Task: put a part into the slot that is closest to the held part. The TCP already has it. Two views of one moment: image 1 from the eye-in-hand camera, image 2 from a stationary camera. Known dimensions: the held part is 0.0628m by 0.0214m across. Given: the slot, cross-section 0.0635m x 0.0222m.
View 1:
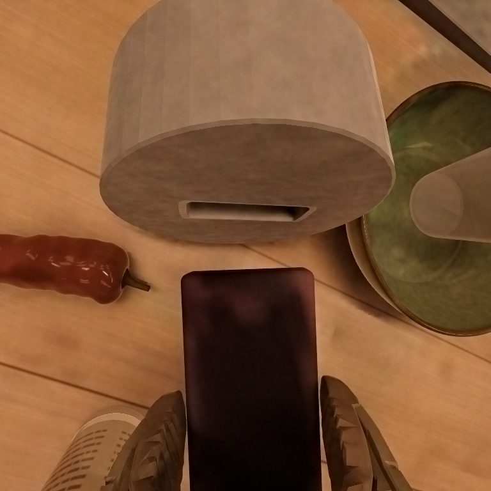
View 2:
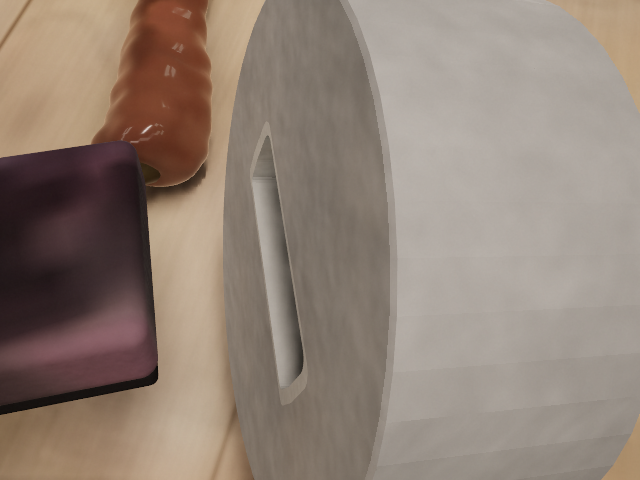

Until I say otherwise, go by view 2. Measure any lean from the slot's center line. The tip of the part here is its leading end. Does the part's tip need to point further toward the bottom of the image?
Yes
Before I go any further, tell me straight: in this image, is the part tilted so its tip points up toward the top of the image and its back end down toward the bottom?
Yes
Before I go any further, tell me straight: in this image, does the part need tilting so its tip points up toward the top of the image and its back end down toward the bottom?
No
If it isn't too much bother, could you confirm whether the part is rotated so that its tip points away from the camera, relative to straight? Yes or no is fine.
No
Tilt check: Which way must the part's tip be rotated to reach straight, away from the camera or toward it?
The tip must be rotated 11° away from the camera.
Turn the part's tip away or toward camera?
away
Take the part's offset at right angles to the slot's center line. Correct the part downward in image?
Yes
